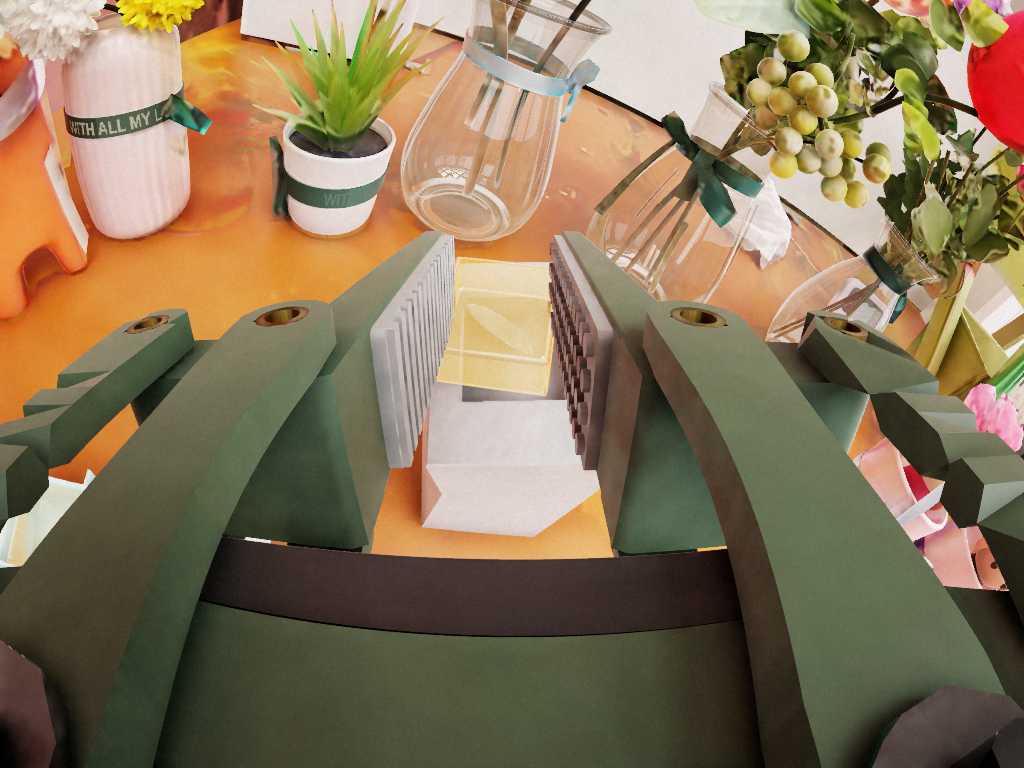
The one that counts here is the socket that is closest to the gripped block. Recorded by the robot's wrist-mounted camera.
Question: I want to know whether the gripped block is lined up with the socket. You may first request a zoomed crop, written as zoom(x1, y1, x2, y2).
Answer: zoom(380, 240, 660, 520)
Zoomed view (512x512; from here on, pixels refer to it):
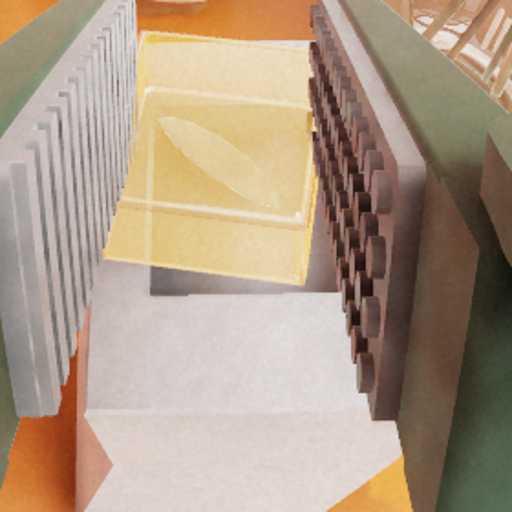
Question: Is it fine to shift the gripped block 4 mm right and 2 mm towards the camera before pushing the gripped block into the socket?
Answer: Not yet. Roll the gripped block 10 deg counterclockwise, as seen from its back end. Then make that move, and guide it straight in.
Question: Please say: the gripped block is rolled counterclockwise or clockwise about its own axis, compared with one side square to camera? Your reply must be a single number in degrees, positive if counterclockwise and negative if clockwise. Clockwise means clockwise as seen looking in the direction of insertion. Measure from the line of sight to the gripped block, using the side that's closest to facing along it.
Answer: -11
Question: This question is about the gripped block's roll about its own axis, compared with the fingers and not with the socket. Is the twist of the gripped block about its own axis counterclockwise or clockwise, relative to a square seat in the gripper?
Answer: clockwise
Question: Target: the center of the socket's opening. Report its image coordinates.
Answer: [248, 193]
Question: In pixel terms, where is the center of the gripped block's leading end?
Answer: [219, 180]
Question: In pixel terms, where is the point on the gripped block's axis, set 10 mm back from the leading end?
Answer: [218, 142]
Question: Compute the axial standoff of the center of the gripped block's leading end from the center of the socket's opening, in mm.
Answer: 1
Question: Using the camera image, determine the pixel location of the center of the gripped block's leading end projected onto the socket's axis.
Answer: [249, 188]
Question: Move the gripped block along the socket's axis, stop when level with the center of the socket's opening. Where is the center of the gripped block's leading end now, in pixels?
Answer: [219, 184]
